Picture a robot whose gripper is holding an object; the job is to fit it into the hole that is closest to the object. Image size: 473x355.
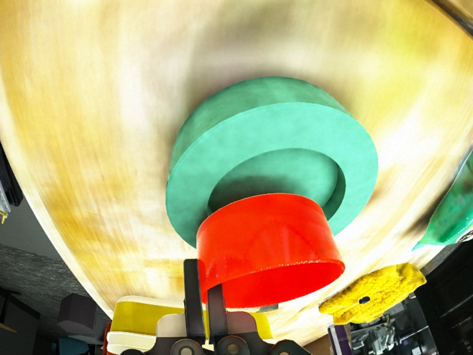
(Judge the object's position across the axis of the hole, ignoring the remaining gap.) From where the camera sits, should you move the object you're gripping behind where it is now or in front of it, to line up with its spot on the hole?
In front
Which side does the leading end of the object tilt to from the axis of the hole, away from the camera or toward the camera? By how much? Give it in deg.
toward, 7°
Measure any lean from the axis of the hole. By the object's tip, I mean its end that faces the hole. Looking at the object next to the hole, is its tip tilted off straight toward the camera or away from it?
Its tip is tilted off toward the camera.
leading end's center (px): (261, 231)
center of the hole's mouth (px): (279, 207)
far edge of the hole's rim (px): (286, 243)
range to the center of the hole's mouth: 13.2 cm
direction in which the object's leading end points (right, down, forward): [-0.13, -0.74, 0.66]
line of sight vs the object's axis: 62°
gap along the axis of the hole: 0.0055 m
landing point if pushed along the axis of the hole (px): (259, 223)
